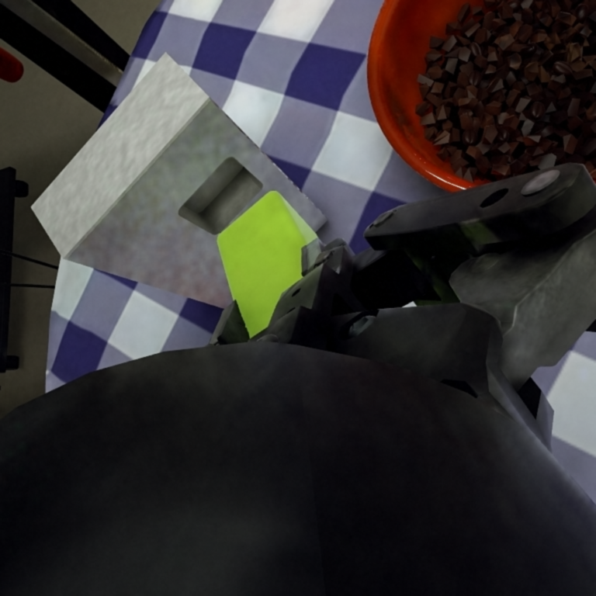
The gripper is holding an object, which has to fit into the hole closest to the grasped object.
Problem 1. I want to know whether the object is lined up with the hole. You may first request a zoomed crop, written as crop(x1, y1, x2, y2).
crop(100, 50, 370, 320)
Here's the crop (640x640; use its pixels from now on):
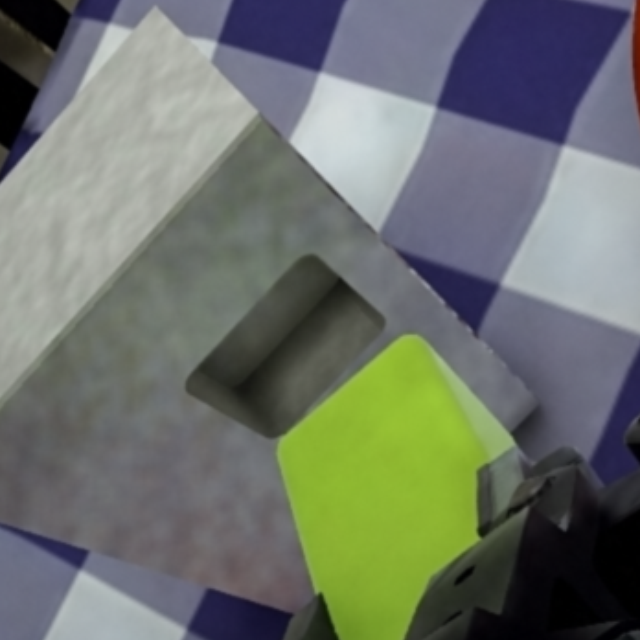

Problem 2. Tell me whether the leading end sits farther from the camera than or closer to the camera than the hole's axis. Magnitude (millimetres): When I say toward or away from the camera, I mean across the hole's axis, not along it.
2 mm farther

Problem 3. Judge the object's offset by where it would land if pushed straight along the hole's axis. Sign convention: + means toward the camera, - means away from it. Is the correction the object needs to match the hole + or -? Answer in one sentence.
The correction is +.

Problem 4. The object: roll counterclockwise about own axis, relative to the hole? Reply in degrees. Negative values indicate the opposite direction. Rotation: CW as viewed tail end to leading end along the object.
-1

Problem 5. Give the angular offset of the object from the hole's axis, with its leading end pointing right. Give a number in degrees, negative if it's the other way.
10

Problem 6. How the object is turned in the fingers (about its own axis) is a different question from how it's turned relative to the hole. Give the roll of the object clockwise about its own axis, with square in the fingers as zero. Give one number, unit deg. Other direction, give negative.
-1

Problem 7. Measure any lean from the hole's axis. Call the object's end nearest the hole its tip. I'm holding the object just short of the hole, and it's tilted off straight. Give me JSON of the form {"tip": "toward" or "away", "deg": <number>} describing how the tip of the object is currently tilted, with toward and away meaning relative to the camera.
{"tip": "away", "deg": 28}

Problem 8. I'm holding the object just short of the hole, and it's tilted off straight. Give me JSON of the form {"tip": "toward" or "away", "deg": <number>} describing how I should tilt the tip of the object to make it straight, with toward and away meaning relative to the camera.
{"tip": "toward", "deg": 28}

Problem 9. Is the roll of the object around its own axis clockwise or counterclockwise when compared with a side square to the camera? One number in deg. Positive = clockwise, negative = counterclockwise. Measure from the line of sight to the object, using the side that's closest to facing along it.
-19

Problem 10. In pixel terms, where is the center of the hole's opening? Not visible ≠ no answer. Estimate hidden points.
(290, 353)

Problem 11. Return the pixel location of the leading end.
(395, 440)

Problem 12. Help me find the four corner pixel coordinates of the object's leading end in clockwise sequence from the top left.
(269, 443), (409, 324), (513, 438), (383, 543)

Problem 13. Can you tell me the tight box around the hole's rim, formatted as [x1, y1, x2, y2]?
[176, 247, 391, 443]

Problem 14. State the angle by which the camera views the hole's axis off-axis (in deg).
53

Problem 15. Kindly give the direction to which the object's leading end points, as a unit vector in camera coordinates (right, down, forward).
[-0.27, -0.60, 0.76]

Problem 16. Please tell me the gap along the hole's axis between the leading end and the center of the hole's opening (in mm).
28

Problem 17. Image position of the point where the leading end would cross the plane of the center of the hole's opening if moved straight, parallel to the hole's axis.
(310, 344)

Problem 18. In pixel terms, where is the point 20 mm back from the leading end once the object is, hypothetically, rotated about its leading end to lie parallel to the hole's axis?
(460, 515)
